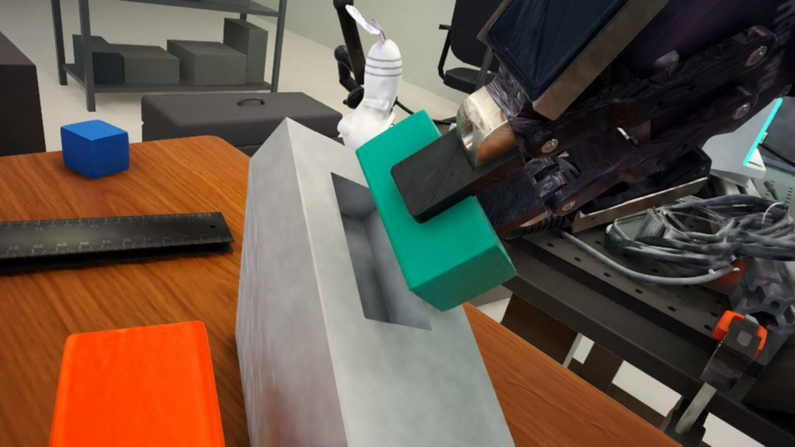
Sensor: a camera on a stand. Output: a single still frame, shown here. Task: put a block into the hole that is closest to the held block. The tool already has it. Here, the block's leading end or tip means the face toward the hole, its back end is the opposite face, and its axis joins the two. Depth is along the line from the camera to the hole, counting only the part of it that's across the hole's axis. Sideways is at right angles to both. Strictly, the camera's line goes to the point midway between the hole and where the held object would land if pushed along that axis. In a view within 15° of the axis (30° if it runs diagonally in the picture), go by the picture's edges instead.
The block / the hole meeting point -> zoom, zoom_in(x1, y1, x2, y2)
zoom_in(190, 120, 490, 420)
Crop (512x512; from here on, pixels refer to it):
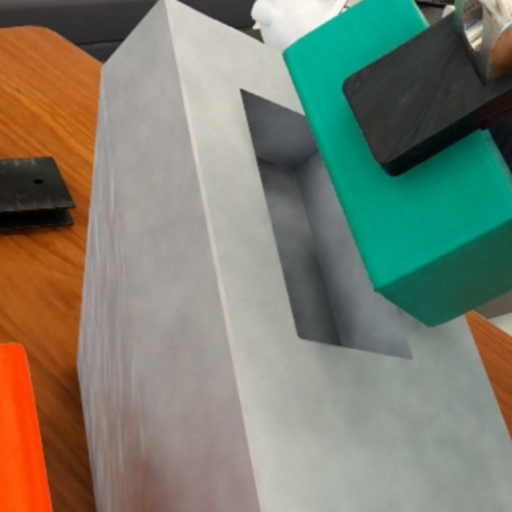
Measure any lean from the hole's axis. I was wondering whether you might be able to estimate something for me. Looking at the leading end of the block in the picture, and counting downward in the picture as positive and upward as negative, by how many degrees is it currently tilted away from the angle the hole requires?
-9°
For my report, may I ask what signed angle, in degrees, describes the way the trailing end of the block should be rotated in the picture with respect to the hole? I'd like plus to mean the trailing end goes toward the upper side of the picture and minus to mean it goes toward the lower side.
+9°
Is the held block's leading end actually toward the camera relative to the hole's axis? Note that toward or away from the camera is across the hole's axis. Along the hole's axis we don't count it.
Yes
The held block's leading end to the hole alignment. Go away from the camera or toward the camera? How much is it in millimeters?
Away, 3 mm
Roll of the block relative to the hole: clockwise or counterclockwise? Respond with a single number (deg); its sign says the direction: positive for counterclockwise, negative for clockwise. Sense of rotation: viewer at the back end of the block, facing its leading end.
4
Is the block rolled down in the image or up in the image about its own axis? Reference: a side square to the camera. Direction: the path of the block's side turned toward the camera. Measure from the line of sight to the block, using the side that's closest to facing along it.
Up
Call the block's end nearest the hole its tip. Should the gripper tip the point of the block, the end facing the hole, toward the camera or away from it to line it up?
Away from it
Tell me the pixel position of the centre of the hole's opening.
(321, 217)
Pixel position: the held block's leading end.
(352, 186)
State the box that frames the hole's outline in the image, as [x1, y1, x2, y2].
[237, 86, 413, 360]
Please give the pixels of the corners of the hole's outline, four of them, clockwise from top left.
(237, 86), (339, 130), (413, 360), (298, 338)
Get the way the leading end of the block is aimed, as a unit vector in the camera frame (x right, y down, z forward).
[-0.85, 0.49, 0.20]
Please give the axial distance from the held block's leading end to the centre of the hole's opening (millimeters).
12 mm
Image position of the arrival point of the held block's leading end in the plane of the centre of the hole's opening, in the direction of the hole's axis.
(313, 219)
